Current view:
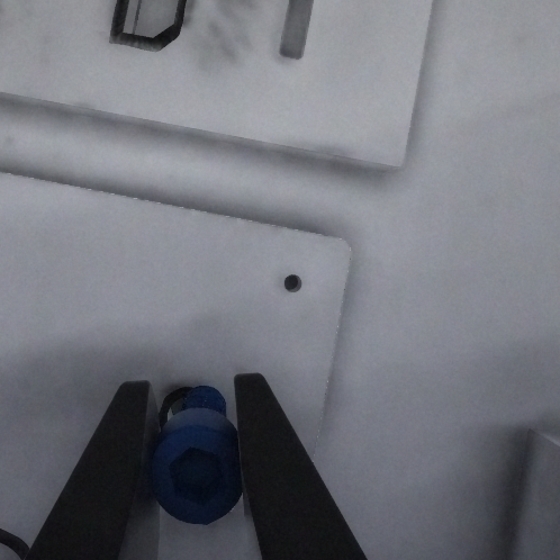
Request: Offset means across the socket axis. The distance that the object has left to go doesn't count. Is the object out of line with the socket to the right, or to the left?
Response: right
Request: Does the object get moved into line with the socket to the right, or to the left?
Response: left
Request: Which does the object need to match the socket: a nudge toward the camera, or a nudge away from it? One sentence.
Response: It needs a nudge away from the camera.
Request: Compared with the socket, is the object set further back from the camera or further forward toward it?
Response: Further forward
